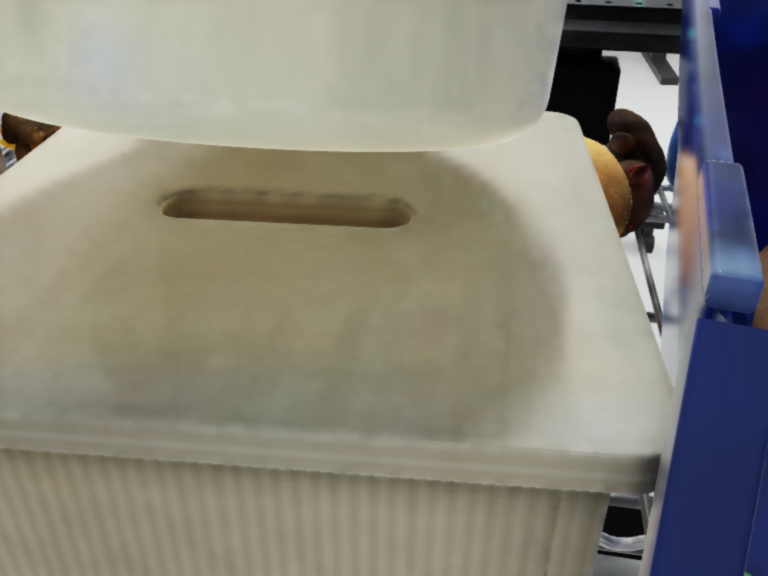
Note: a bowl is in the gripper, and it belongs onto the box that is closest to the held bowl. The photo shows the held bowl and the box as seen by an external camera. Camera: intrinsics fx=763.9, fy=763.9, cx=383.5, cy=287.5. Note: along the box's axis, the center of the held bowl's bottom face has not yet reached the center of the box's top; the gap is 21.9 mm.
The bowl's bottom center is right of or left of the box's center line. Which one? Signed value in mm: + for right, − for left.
-3.1

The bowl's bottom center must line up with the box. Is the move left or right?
Right

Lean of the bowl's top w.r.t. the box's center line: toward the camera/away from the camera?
Away

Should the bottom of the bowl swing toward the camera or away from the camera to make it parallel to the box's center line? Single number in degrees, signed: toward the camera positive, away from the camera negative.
-12.9

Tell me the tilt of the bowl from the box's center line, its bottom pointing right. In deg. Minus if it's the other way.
-6.1

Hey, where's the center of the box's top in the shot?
[286, 206]

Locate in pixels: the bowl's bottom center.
[265, 113]

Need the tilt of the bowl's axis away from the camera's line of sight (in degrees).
83.8°

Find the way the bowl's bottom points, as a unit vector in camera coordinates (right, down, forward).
[-0.08, 0.95, 0.32]

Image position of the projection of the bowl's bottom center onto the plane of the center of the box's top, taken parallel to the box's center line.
[273, 204]
